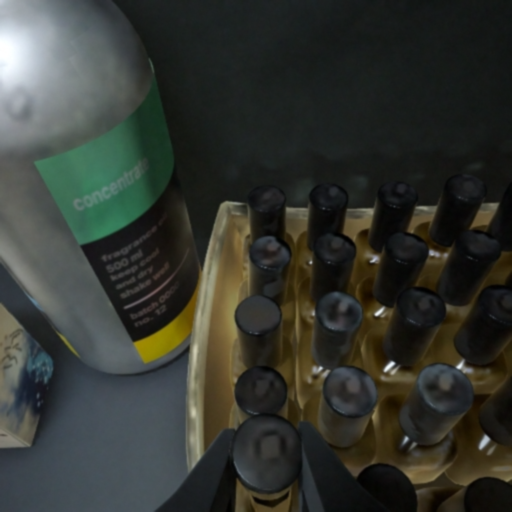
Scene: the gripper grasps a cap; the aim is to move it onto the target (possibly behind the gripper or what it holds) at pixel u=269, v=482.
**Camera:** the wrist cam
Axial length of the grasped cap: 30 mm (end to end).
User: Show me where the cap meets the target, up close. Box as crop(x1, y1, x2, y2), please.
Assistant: crop(210, 362, 360, 512)
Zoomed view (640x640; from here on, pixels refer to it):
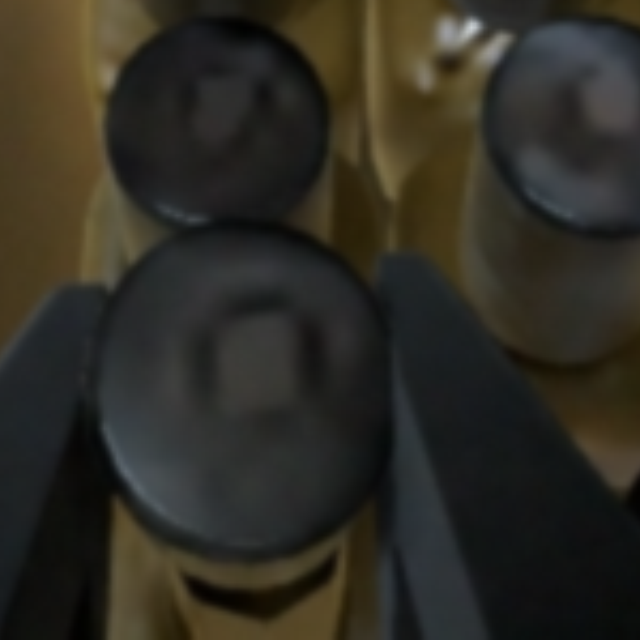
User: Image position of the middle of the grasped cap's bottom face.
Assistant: (245, 444)
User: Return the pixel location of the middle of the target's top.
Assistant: (252, 513)
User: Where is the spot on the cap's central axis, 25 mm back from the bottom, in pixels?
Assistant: (242, 392)
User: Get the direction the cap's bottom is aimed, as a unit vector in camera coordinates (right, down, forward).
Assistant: [0.03, 0.51, 0.86]
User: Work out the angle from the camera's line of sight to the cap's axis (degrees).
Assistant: 5 degrees
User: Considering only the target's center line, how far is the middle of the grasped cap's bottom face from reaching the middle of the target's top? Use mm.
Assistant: Hard to tell when looking along the axis: probably 0 to 4 mm. A side view would help.
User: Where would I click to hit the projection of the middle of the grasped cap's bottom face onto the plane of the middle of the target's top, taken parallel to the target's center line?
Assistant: (246, 453)
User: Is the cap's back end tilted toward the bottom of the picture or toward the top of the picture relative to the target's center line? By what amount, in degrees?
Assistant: Down, 8 degrees
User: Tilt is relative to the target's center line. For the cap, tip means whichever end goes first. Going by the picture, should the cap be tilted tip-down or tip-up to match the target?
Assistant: tip-down
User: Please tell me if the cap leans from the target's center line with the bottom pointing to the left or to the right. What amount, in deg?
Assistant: Left, 1 degree
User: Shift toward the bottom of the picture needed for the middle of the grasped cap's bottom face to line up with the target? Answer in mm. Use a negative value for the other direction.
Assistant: 3.4
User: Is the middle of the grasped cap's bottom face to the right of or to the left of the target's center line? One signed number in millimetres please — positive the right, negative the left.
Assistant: -0.3
